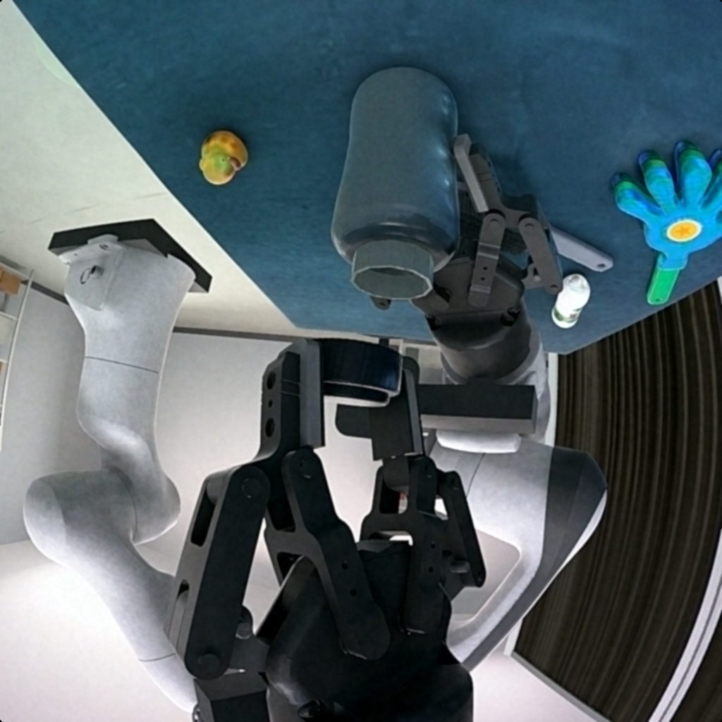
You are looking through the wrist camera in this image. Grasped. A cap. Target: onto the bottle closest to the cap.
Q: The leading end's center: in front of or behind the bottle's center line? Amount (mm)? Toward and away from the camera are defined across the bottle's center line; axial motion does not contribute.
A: In front, 3 mm
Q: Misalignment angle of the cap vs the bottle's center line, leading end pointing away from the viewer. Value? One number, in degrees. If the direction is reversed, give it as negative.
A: 1
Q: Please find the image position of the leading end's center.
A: (350, 351)
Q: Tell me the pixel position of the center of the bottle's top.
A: (390, 284)
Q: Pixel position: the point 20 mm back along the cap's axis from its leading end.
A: (344, 400)
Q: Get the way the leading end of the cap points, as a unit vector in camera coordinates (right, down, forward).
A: [0.12, -0.97, 0.20]
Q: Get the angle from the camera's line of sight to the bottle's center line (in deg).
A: 66 degrees
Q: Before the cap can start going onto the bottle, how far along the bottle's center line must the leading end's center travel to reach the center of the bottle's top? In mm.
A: 32 mm
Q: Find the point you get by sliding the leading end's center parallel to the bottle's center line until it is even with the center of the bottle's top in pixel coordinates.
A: (360, 277)
